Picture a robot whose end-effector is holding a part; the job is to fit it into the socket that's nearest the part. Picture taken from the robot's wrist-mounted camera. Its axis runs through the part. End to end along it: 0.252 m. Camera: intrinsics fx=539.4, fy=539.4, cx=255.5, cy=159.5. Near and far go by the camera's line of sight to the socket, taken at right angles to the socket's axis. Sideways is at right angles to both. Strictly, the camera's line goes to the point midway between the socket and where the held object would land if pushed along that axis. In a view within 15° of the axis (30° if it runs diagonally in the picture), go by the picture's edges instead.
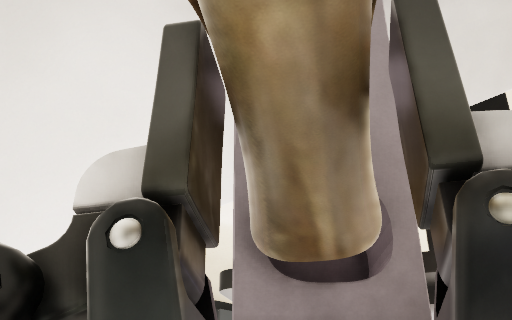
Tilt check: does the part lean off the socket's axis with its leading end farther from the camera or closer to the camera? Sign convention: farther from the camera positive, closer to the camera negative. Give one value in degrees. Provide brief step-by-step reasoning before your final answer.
Leading end at (315, 218)
50 mm back along its center line: (296, 82)
If it were straight, that would be at (346, 117)
The difference has a component of 21.7 px farther from the camera
At about 4.61 px/mm, that's 21.7 / 4.61 = 4.7 mm
Its rear end leans asin(4.7 / 50) = 5° that way, so its leading end points closer to the camera
So: -5
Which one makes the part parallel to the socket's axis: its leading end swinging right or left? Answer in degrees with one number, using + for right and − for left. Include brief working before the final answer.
Leading end at (315, 218)
50 mm back along its center line: (296, 82)
If it were straight, that would be at (346, 117)
The difference has a component of 59.3 px left
At about 5.49 px/mm, that's 59.3 / 5.49 = 10.8 mm
Its rear end leans asin(10.8 / 50) = 12° that way, so its leading end points right
So: -12
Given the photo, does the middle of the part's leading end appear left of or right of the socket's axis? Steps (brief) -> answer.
Leading end at (315, 218), socket at (327, 230)
Gap along the axis ≈ 8.9 mm
Pushed straight in, it lands at (311, 229)
Its miss has a component of 15.7 px left
Scale that way ≈ 3.68 px/mm
Offset = 15.7 / 3.68 = 4.3 mm
So: Left
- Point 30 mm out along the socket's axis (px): (345, 185)
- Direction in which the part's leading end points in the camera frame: [0.15, 0.59, 0.79]
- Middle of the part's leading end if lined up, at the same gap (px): (332, 219)
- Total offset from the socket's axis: 4.5 mm
